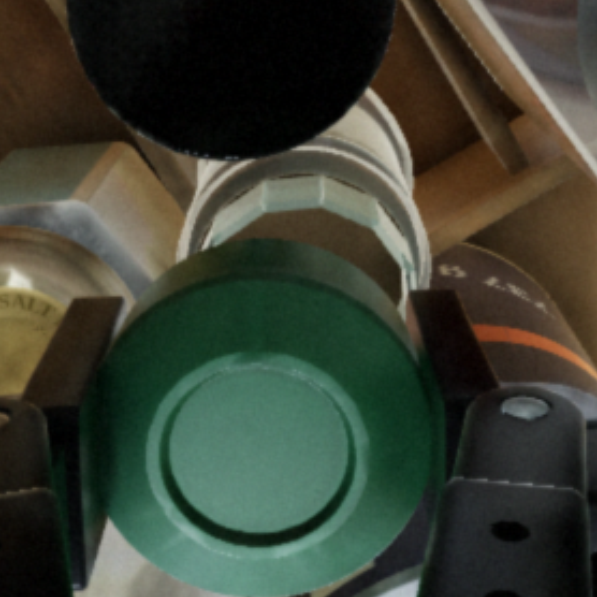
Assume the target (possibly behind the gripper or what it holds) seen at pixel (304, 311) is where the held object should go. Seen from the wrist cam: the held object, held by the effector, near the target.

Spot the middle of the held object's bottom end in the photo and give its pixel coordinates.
(264, 385)
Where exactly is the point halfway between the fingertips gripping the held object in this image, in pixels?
(265, 356)
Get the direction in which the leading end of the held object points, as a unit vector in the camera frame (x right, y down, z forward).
[-0.02, -0.18, 0.98]
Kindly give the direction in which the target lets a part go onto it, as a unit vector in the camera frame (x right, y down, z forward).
[-0.03, -0.17, 0.98]
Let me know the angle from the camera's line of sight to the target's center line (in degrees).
21.2 degrees
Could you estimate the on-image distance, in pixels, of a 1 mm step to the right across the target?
6.8
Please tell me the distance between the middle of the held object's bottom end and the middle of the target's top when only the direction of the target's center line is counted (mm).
20.9 mm
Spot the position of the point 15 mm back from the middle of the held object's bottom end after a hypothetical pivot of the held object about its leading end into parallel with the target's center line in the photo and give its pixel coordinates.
(261, 441)
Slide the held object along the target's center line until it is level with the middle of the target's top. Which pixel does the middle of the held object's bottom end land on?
(268, 324)
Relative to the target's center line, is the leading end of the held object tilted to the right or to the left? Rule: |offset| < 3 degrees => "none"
none
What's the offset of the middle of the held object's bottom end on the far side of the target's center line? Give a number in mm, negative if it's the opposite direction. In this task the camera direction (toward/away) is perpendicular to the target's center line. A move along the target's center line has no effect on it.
2.0
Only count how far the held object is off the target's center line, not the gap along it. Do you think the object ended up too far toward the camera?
No
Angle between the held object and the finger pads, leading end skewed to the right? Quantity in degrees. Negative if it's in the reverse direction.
1.8
